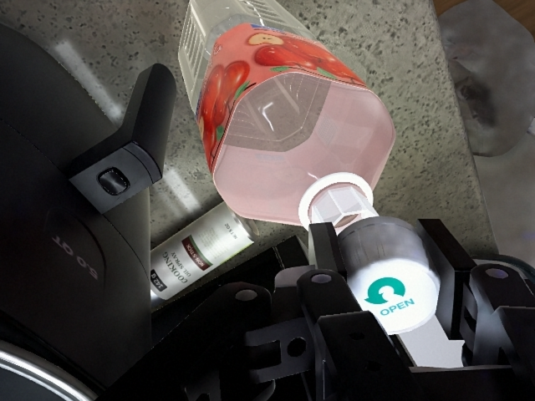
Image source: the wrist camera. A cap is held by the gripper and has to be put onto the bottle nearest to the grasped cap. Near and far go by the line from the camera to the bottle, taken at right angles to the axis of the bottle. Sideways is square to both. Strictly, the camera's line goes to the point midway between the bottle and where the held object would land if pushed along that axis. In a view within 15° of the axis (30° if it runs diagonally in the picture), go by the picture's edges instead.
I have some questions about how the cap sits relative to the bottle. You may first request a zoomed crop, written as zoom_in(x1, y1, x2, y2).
zoom_in(230, 70, 470, 310)
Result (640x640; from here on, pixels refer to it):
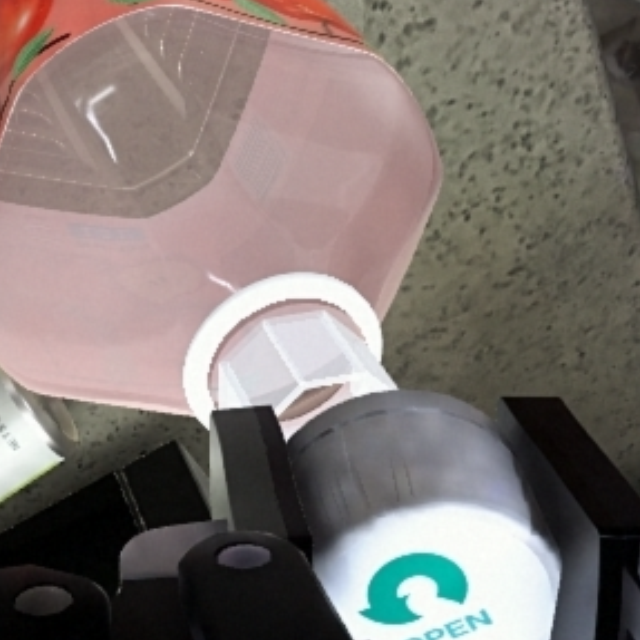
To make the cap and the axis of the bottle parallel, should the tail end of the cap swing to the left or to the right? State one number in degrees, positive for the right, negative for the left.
11
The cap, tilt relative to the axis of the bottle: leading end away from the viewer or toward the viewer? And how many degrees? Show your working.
Leading end at (391, 496)
20 mm back along its center line: (423, 607)
If it were straight, that would be at (465, 610)
The difference has a component of 18.9 px toward the viewer
At about 5.89 px/mm, that's 18.9 / 5.89 = 3.2 mm
Its tail end leans asin(3.2 / 20) = 9° that way, so its leading end points away from the viewer
Answer: away, 9 degrees
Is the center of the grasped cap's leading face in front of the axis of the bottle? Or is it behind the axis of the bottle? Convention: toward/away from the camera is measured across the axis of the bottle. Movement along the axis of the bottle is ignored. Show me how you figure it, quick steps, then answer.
Leading end at (391, 496), bottle at (330, 442)
Gap along the axis ≈ 29.7 mm
Pushed straight on, it lands at (304, 364)
Its miss has a component of 79.2 px toward the viewer
Scale that way ≈ 5.21 px/mm
Offset = 79.2 / 5.21 = 15.2 mm
Answer: in front
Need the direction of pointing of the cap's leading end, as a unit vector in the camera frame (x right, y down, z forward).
[0.01, -0.51, 0.86]
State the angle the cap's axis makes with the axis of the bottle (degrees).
14 degrees
